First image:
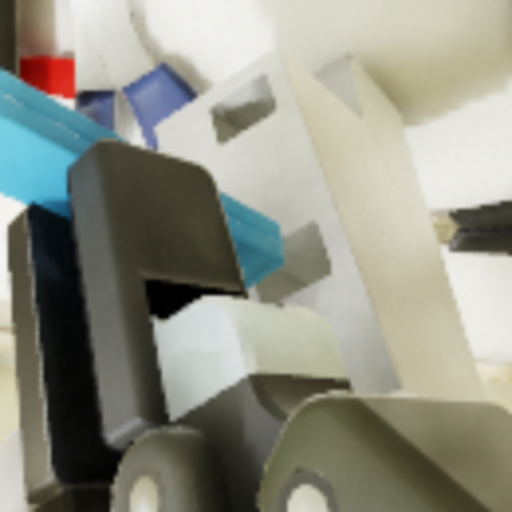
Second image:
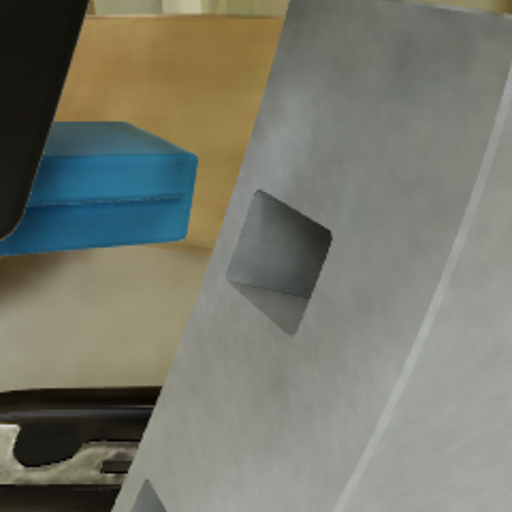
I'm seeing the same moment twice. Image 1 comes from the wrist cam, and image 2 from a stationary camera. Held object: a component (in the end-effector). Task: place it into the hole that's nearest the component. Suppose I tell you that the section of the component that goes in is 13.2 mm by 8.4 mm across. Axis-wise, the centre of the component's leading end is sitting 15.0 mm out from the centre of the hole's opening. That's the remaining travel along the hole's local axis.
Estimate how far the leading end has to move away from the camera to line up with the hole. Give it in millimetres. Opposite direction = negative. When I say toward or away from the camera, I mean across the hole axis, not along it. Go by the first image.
4.4
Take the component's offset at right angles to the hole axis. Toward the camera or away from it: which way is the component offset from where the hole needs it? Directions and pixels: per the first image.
Toward
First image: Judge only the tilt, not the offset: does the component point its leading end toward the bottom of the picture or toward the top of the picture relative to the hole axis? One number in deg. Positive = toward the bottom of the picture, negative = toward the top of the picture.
0
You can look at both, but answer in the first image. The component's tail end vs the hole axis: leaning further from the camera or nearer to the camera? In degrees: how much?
15 degrees further
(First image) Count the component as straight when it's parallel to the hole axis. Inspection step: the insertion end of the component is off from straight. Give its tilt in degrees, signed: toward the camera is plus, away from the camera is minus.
15°
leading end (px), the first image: (256, 262)
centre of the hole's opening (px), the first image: (289, 264)
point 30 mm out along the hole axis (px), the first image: (188, 213)
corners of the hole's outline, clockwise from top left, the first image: (247, 257), (316, 219), (334, 272), (261, 310)
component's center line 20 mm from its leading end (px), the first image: (161, 215)
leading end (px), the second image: (157, 177)
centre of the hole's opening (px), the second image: (274, 258)
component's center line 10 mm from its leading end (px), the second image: (61, 180)
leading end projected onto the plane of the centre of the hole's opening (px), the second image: (283, 210)
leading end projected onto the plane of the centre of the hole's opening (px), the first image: (302, 285)
